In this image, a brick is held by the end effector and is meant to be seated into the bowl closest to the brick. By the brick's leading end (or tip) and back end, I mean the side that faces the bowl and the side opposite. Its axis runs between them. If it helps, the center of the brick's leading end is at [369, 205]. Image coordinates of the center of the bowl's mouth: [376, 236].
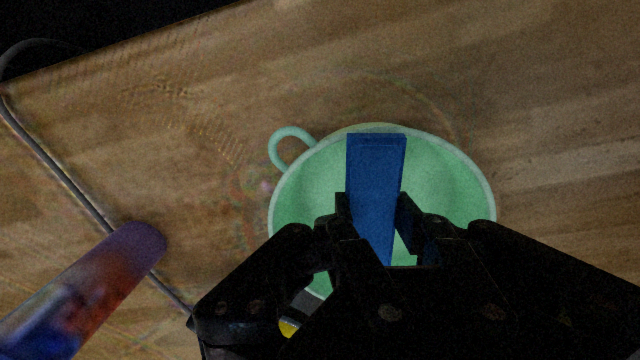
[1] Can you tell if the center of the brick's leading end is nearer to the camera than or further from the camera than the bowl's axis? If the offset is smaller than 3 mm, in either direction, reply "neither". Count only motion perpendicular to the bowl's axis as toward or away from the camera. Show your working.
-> Leading end at [369, 205], bowl at [376, 236]
Gap along the axis ≈ 3.6 mm
Pushed straight in, it lands at [369, 202]
Its miss has a component of 34.7 px nearer to the camera
Scale that way ≈ 1.24 px/mm
Offset = 34.7 / 1.24 = 28.0 mm
So: nearer
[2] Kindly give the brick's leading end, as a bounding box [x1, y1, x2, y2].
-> [343, 132, 403, 263]
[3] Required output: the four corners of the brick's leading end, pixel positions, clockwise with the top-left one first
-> [346, 132], [403, 132], [388, 263], [343, 261]
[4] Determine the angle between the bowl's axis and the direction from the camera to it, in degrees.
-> 38°
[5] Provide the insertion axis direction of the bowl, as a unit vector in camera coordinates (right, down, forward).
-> [0.09, -0.44, 0.89]
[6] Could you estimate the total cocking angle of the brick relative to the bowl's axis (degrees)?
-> 0°
